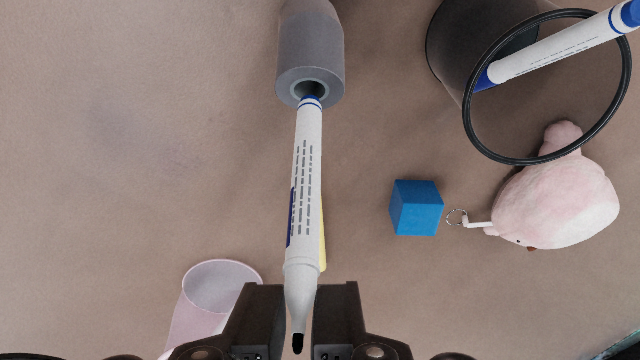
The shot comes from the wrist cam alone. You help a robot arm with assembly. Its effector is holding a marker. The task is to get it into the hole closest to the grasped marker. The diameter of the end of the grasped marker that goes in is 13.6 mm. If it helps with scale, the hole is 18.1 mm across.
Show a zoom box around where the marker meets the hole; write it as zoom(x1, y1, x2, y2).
zoom(230, 30, 380, 180)
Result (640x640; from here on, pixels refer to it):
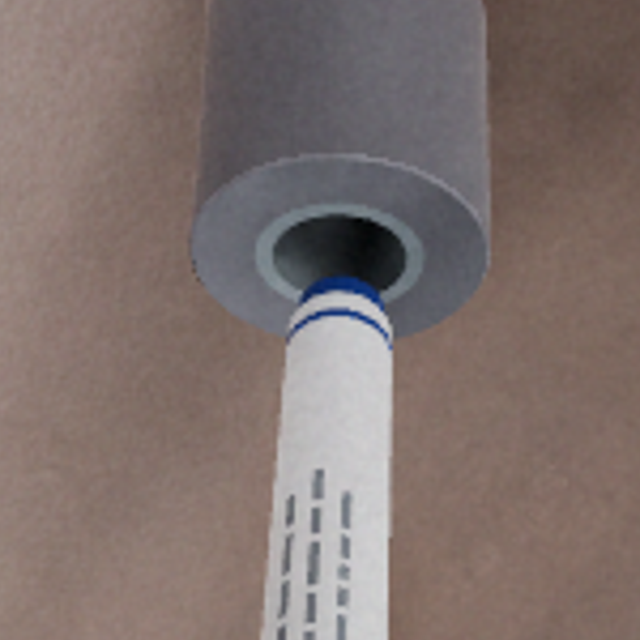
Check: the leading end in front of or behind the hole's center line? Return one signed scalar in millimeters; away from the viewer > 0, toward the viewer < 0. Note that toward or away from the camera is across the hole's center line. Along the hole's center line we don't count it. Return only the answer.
0.2
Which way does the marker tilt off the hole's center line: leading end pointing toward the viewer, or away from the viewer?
Away
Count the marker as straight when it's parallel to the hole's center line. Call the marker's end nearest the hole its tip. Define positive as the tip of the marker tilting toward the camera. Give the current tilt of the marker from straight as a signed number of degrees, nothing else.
-15
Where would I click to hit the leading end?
(341, 308)
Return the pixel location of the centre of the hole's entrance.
(339, 258)
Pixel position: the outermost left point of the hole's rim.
(271, 256)
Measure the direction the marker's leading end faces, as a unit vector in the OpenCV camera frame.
[0.02, -0.74, 0.67]
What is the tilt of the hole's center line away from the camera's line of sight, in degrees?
52
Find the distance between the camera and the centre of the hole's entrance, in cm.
25.7 cm
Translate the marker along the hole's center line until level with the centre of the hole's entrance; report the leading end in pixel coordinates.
(342, 259)
